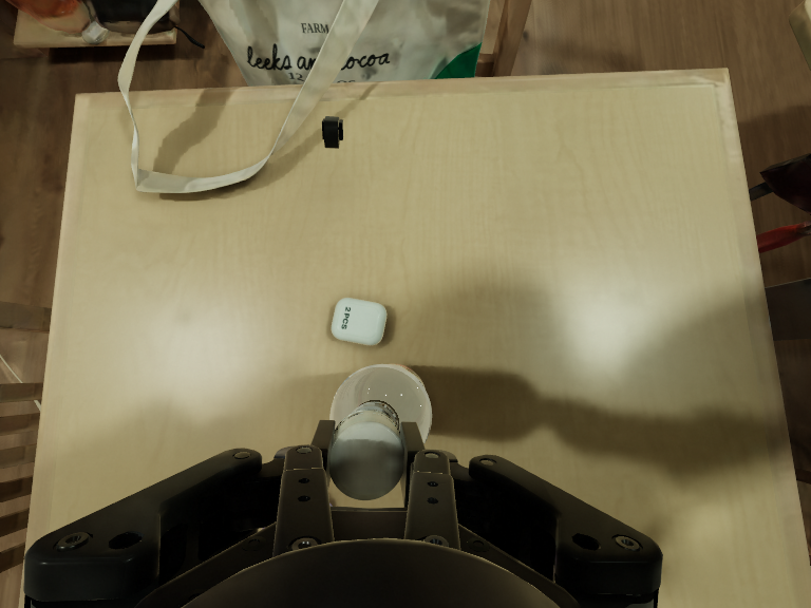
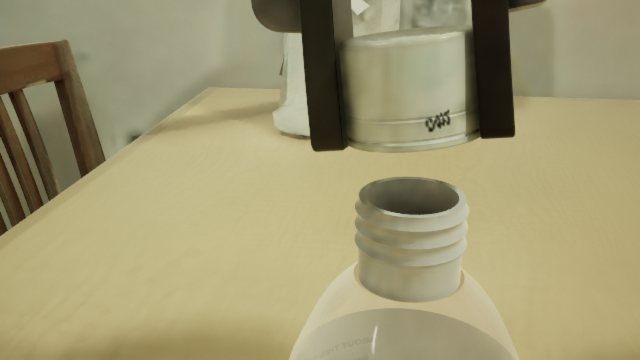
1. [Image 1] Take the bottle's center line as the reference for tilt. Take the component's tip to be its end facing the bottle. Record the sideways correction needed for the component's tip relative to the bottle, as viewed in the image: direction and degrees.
Right, 7°
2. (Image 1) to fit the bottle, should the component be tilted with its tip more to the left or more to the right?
right
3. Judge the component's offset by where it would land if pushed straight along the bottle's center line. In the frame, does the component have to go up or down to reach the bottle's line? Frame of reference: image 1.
It has to go up in the frame.
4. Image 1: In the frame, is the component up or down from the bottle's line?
It's down from the line in the frame.
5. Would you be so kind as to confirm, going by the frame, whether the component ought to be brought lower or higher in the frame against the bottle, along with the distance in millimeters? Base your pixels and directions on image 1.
Higher, 3 mm
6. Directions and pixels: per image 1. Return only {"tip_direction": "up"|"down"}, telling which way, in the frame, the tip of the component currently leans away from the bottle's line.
{"tip_direction": "up"}
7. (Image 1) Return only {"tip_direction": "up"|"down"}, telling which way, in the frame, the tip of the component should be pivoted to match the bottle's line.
{"tip_direction": "down"}
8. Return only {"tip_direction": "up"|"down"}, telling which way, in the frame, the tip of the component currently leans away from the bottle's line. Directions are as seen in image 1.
{"tip_direction": "up"}
